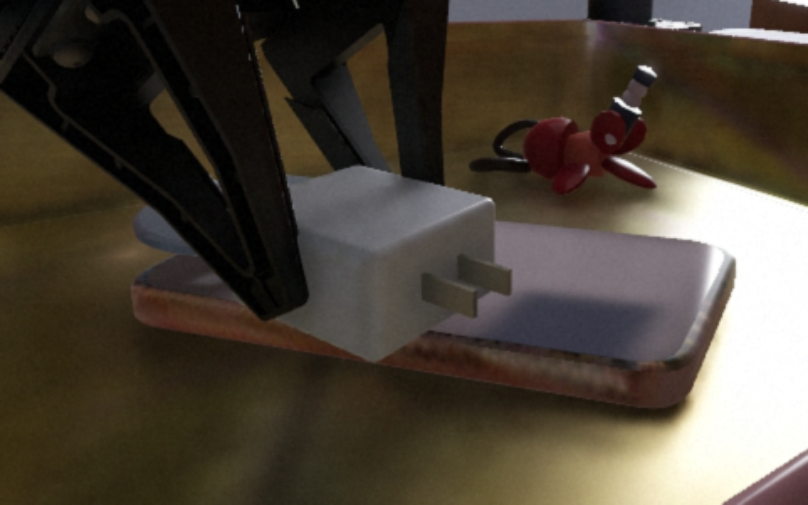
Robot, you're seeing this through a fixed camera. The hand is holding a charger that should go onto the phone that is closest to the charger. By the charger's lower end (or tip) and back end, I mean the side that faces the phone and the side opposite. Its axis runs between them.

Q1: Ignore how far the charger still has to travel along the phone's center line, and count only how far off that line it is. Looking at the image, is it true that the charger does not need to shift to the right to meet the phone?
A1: No

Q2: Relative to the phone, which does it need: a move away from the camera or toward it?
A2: away

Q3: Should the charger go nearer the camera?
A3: No

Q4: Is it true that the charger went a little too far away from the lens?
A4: No
